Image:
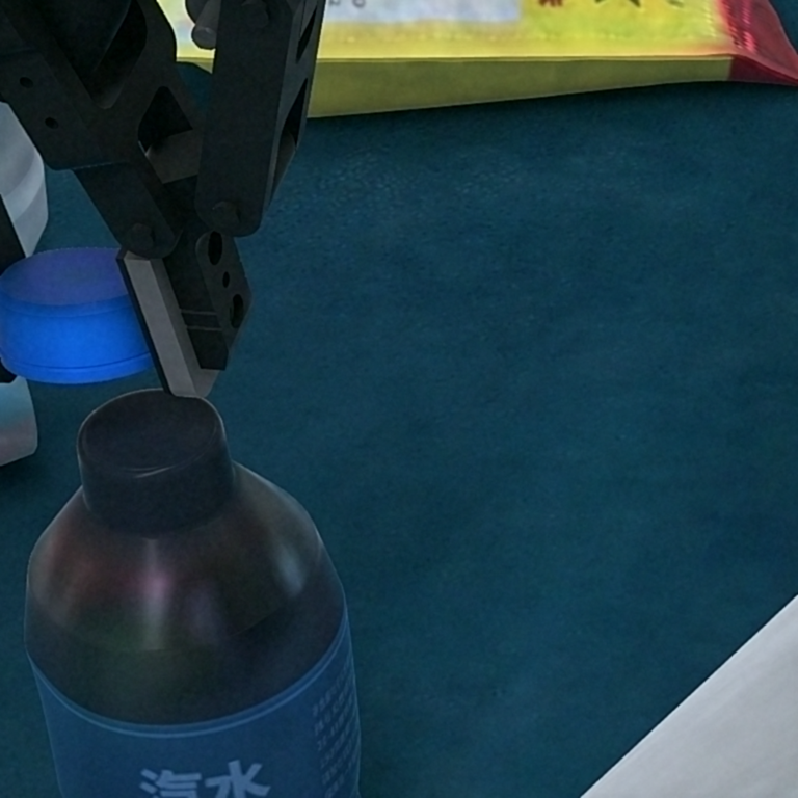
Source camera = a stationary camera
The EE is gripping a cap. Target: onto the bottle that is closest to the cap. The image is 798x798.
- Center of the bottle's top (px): (148, 428)
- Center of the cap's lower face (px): (92, 347)
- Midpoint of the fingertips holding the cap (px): (98, 333)
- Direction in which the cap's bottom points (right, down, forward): [0.08, 0.91, 0.40]
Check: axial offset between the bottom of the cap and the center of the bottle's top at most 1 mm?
No
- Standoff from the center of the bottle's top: 15.3 mm
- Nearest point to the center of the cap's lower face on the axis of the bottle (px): (136, 363)
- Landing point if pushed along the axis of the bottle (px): (104, 412)
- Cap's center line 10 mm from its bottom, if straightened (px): (84, 304)
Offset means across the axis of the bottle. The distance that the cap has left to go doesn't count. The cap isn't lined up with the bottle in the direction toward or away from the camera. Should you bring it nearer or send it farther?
Nearer
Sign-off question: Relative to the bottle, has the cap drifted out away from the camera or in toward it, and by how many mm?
Out away from the camera, 7.4 mm
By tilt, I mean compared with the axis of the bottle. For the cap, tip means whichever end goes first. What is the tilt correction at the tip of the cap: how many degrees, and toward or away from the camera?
13.4° away from the camera
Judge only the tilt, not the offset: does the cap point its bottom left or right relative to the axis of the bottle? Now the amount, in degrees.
Left, 3.0°
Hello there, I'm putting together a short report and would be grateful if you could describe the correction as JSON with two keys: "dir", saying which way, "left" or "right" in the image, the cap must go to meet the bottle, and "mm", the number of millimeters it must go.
{"dir": "right", "mm": 7.5}
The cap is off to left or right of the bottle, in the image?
Left
